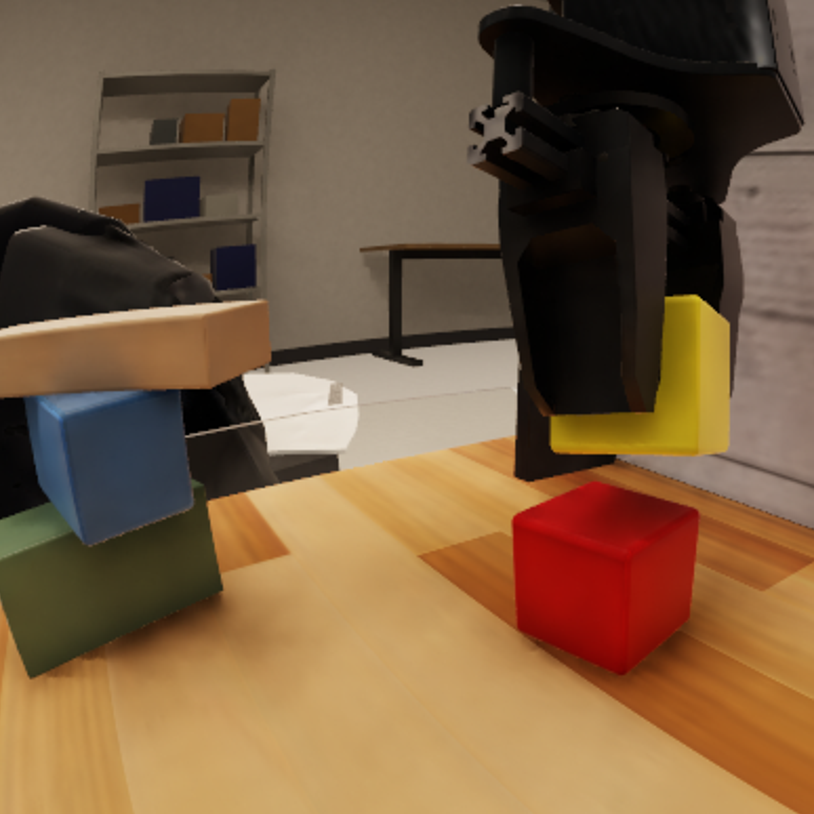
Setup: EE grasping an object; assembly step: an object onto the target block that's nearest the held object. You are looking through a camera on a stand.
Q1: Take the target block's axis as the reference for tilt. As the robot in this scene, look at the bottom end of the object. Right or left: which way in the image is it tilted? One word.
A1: right
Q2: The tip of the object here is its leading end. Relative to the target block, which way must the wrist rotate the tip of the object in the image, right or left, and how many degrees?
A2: Left, 3 degrees
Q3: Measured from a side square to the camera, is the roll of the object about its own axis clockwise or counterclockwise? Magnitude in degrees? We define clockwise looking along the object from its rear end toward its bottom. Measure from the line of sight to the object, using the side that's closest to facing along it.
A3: Clockwise, 18°
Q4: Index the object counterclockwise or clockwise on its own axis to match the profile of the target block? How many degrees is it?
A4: Clockwise, 13°
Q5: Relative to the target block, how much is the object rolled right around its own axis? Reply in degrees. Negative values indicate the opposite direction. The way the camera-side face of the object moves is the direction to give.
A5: 13
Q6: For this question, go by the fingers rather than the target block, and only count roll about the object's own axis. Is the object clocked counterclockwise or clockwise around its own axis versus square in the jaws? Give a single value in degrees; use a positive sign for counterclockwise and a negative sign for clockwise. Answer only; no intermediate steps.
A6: 6
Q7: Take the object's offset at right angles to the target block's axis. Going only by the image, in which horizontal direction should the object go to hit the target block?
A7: Leftward
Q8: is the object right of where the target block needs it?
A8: yes
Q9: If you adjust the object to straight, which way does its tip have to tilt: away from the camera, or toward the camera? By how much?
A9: Away from the camera, 15 degrees
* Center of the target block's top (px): (608, 510)
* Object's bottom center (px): (645, 452)
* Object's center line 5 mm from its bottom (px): (645, 428)
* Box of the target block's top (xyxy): [508, 477, 702, 553]
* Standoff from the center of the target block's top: 12.6 mm
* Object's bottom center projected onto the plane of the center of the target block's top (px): (641, 509)
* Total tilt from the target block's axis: 15°
